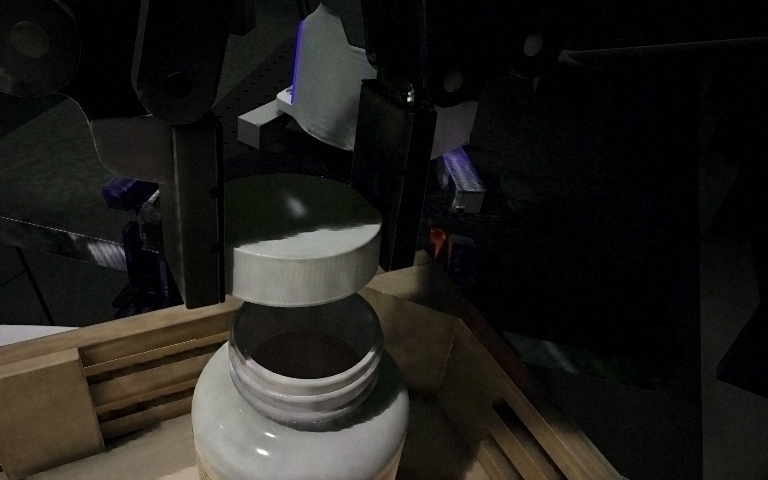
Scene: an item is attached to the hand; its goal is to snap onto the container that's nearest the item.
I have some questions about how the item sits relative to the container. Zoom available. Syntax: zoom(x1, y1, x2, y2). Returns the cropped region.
zoom(70, 80, 460, 470)
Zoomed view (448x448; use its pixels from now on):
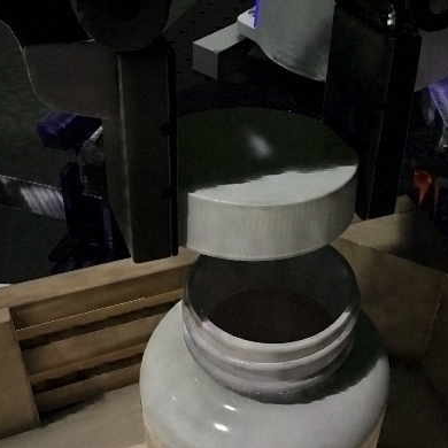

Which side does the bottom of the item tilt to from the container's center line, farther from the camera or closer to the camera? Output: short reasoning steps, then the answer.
Bottom at (252, 200)
10 mm back along its center line: (254, 154)
If it were straight, that would be at (253, 158)
The difference has a component of 4.0 px farther from the camera
At about 3.08 px/mm, that's 4.0 / 3.08 = 1.3 mm
Its back end leans asin(1.3 / 10) = 7° that way, so its bottom points closer to the camera
Answer: closer

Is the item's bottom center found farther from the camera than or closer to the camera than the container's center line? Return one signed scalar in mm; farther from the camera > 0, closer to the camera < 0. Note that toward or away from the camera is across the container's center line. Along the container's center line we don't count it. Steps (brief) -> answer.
Bottom at (252, 200), container at (272, 281)
Gap along the axis ≈ 17.6 mm
Pushed straight on, it lands at (250, 266)
Its miss has a component of 14.9 px farther from the camera
Scale that way ≈ 3.42 px/mm
Offset = 14.9 / 3.42 = 4.4 mm
Answer: +4.4

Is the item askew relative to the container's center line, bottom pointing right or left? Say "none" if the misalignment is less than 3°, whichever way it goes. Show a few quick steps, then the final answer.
Bottom at (252, 200)
10 mm back along its center line: (254, 154)
If it were straight, that would be at (253, 158)
The difference has a component of 0.1 px right
At about 5.44 px/mm, that's 0.1 / 5.44 = 0.0 mm
Its back end leans asin(0.0 / 10) = 0° that way
Answer: none

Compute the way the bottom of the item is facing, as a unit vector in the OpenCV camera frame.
[-0.11, 0.87, 0.49]

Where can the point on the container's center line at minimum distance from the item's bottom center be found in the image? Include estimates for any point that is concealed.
(276, 216)
